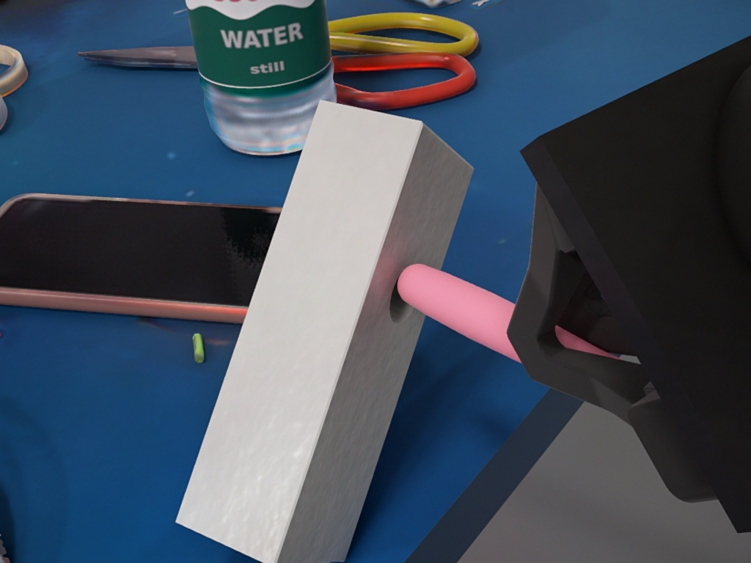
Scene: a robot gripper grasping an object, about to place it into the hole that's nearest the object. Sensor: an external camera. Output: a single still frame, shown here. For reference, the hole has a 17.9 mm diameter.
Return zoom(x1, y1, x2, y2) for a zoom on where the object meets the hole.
zoom(350, 200, 580, 430)
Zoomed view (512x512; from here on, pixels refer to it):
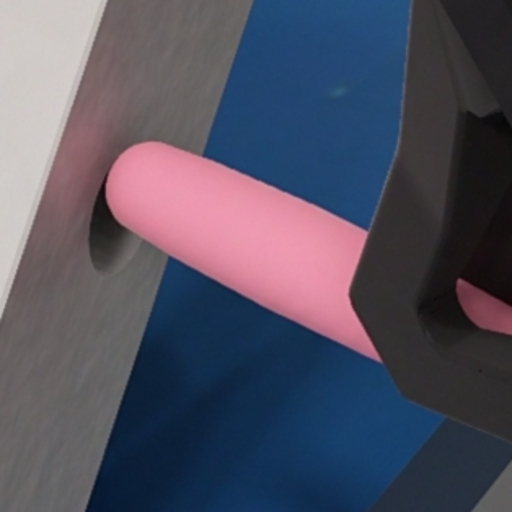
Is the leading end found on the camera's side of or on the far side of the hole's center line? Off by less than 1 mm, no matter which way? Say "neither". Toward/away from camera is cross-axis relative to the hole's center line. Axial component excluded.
Camera's side
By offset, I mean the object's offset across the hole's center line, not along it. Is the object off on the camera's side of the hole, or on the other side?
the camera's side
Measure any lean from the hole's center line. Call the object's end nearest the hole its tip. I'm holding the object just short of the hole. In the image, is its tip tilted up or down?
Up
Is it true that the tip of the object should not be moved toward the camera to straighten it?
No
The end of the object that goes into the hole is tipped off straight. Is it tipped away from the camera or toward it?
away
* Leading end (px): [137, 181]
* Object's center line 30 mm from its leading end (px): [293, 258]
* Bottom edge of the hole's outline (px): [104, 276]
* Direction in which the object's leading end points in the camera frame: [-0.60, -0.30, 0.74]
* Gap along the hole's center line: 4.0 mm
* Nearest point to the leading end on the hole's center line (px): [149, 218]
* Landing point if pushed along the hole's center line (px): [110, 173]
